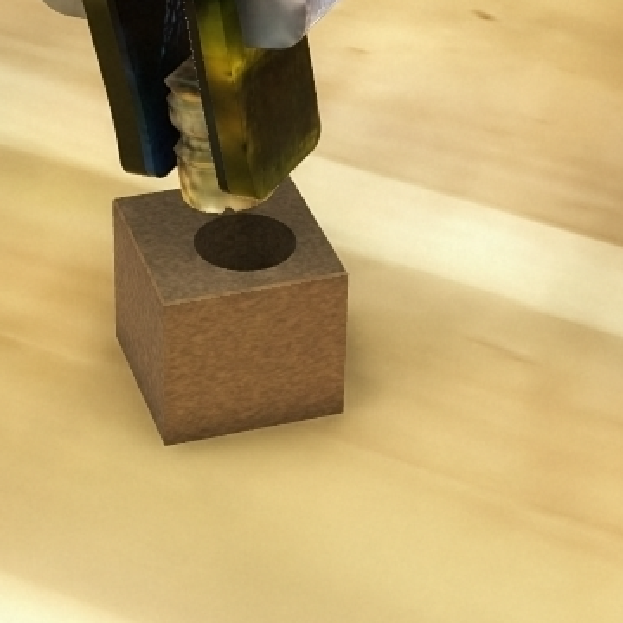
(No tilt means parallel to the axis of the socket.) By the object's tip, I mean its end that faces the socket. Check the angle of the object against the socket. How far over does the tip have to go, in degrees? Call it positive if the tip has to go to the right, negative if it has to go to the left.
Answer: -9°
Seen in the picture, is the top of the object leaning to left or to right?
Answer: left
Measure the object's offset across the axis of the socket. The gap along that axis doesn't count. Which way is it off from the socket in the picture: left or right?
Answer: Left
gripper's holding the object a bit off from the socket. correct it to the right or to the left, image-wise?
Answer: to the right
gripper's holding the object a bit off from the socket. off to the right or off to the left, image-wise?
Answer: to the left
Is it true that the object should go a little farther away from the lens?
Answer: Yes
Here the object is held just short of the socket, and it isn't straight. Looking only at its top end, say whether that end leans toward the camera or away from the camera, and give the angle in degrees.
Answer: Away from the camera, 3°
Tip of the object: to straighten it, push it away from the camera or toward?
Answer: Away
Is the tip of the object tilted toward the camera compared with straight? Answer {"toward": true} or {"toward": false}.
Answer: {"toward": true}
